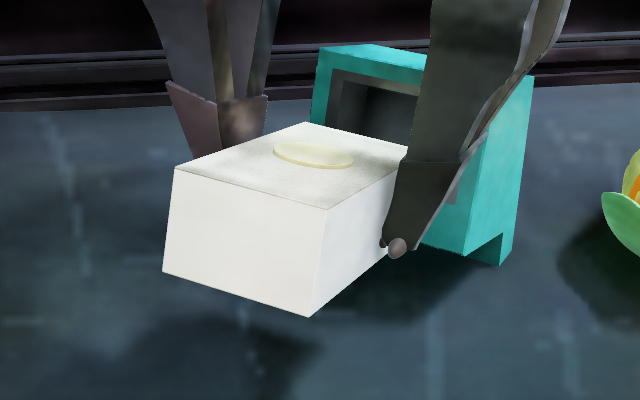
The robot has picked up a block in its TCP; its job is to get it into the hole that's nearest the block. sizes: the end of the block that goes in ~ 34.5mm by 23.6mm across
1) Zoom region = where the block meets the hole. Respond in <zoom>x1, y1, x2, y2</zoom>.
<zoom>90, 0, 480, 390</zoom>
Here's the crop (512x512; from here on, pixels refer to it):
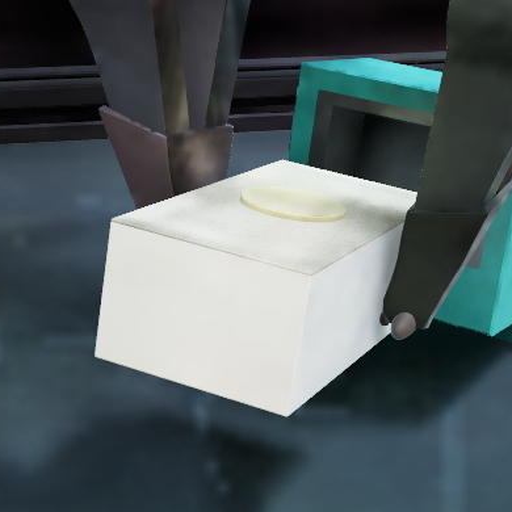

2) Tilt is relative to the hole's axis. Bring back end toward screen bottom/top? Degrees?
Toward screen top, 3.7°

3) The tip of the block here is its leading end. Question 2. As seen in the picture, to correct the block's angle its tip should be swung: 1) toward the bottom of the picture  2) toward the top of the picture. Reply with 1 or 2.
1

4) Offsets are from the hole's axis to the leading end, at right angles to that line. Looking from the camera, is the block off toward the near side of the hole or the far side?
Far side

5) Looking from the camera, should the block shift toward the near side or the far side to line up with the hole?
Near side

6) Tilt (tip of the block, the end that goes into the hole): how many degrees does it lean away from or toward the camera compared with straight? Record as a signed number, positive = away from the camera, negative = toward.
5.0°

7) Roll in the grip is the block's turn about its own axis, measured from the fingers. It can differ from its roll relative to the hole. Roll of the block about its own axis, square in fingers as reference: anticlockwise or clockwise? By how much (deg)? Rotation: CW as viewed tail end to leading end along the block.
Anticlockwise, 0.3°

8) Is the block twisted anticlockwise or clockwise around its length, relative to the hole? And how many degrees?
Clockwise, 1.4°

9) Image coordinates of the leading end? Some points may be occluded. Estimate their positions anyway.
[349, 234]

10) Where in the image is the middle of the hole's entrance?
[397, 177]

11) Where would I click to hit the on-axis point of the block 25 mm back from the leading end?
[304, 258]

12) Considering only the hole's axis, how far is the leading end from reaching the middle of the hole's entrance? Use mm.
17.9 mm

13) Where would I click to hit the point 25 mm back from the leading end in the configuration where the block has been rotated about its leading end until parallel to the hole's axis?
[291, 253]

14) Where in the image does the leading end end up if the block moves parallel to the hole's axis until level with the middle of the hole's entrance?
[385, 221]
